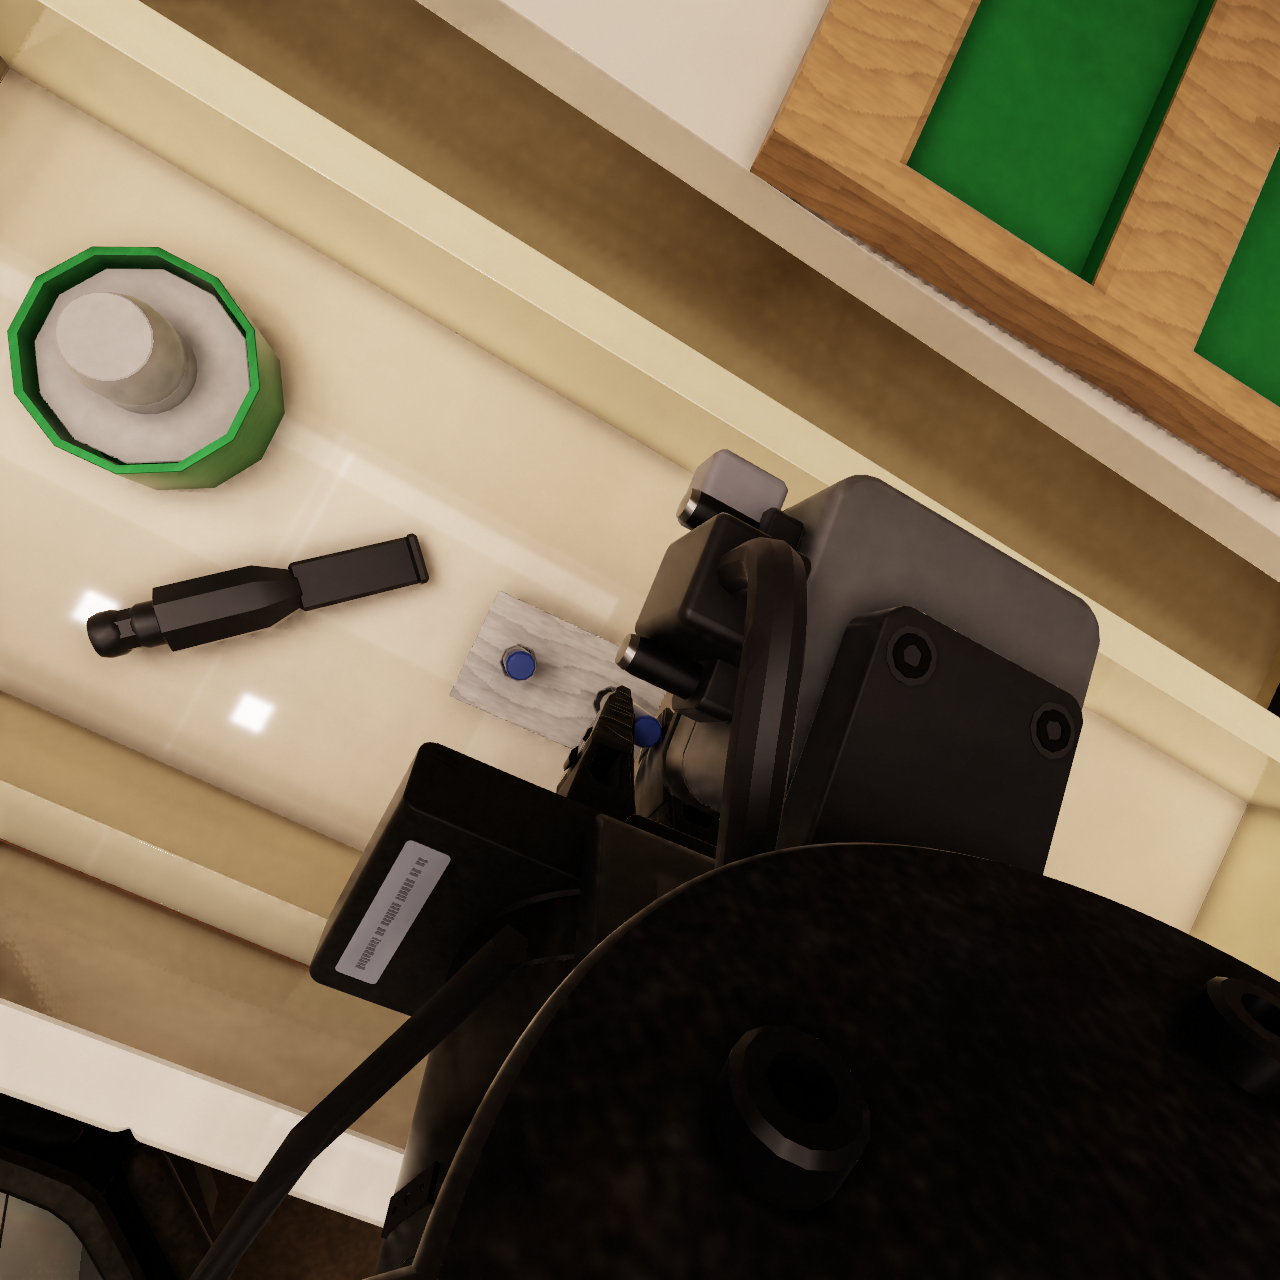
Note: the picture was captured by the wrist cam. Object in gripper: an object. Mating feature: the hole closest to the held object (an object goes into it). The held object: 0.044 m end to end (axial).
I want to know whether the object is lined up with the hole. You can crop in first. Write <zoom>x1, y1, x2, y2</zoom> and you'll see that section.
<zoom>580, 650, 680, 750</zoom>
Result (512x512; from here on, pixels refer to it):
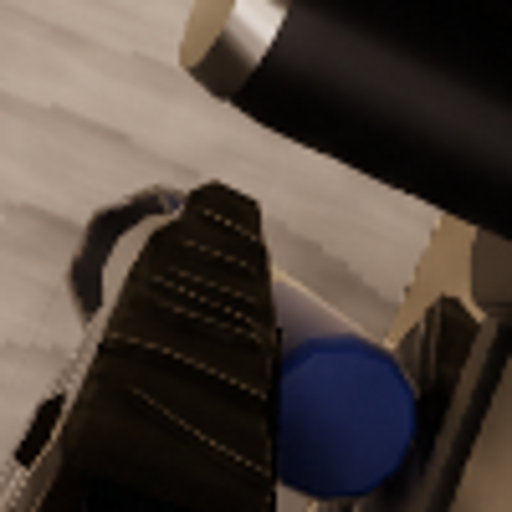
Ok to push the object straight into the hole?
Not yet. Swing the object's tail end 2° left and 3° up in the image, pivoting on its leading end. Then push it straight in.
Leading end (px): (172, 283)
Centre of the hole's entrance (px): (157, 278)
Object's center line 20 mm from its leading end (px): (240, 339)
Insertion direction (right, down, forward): [-0.19, -0.03, 0.98]
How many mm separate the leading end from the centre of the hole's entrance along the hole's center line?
Unclear when looking along the axis: probably 0 to 14 mm. A side view would help.
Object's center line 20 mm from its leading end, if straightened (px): (228, 321)
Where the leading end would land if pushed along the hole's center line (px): (164, 278)
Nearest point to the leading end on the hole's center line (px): (164, 283)
